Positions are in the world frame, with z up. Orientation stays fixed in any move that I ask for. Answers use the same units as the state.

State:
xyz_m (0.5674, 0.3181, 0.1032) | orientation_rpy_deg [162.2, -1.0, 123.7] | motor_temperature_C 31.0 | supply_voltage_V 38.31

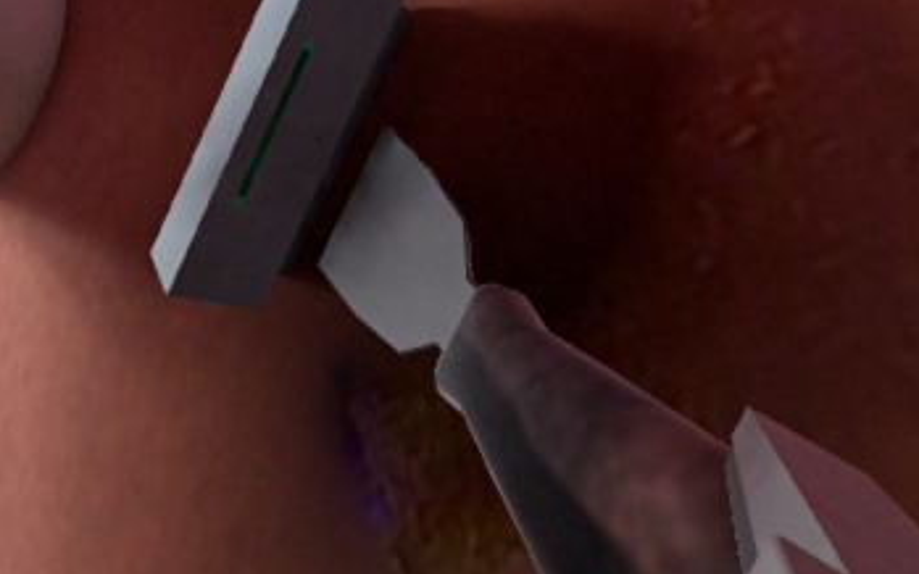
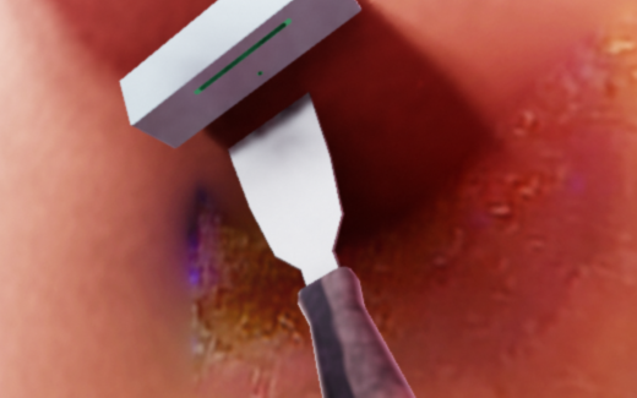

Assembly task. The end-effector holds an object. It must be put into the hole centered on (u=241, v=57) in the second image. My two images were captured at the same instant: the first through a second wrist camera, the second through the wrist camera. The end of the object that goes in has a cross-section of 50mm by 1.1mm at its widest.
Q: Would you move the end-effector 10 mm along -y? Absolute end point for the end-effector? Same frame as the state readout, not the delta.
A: (0.5674, 0.3081, 0.1032)
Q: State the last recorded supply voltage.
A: 38.31 V
